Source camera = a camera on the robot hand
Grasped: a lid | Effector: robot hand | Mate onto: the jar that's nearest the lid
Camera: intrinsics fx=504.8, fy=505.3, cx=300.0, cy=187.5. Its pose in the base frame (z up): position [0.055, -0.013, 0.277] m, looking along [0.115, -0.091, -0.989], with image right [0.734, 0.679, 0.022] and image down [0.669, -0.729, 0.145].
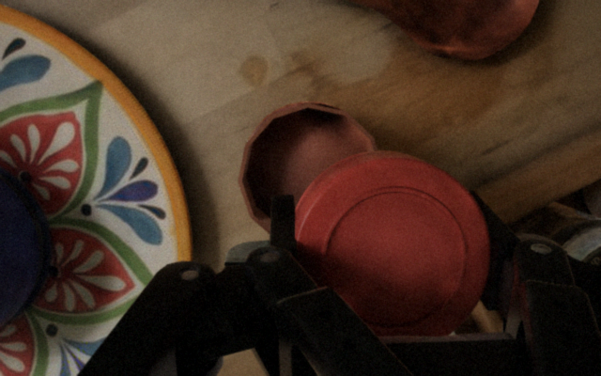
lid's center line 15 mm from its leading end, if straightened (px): (389, 255)
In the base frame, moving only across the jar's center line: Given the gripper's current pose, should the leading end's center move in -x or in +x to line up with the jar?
-x
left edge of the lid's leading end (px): (288, 243)
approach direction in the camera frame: [-0.02, -0.14, 0.99]
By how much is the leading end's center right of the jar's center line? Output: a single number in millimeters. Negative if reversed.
20.3
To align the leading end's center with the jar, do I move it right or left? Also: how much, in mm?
20.3 mm left
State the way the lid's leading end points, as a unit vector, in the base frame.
[0.00, -0.03, -1.00]
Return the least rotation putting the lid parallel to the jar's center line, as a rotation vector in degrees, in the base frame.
[2, 0, 0]
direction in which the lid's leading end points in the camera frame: [-0.04, -0.12, 0.99]
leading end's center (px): (379, 242)
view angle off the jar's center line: 8°
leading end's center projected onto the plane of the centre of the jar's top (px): (369, 228)
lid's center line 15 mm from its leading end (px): (390, 254)
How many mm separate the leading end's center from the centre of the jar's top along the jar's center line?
Unclear when looking along the axis: roughly 14 to 32 mm. A side view would settle it.
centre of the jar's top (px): (311, 177)
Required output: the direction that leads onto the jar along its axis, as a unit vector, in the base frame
[0.00, 0.00, -1.00]
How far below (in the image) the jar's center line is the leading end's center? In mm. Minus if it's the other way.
17.6
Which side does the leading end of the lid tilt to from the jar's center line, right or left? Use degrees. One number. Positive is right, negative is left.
-1
